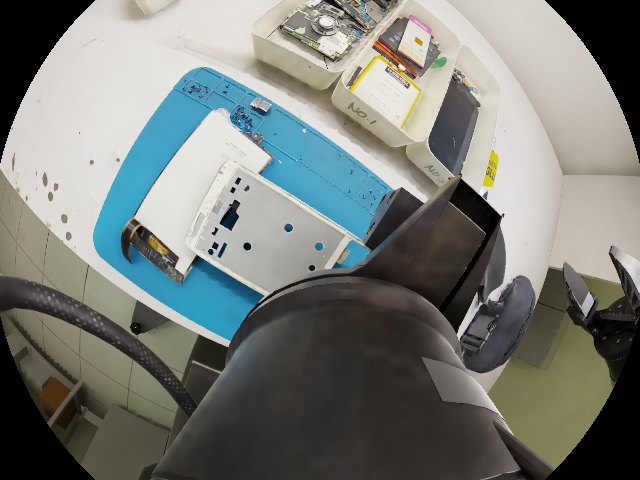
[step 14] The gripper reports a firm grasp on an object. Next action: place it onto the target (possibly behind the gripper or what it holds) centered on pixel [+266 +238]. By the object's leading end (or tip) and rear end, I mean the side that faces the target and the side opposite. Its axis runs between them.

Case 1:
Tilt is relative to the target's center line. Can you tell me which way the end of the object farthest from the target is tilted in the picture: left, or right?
Left
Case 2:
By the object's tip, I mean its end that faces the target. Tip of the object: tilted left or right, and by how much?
Right by 9.2°
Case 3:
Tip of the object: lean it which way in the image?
Left
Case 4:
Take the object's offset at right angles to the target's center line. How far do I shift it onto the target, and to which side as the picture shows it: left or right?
14 mm to the left
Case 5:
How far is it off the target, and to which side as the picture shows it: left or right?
14 mm to the right
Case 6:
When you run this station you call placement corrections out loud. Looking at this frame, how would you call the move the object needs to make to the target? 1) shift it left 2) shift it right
1
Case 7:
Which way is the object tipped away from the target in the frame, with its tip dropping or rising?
rising
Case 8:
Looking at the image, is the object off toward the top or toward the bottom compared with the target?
It's off toward the bottom of the image.
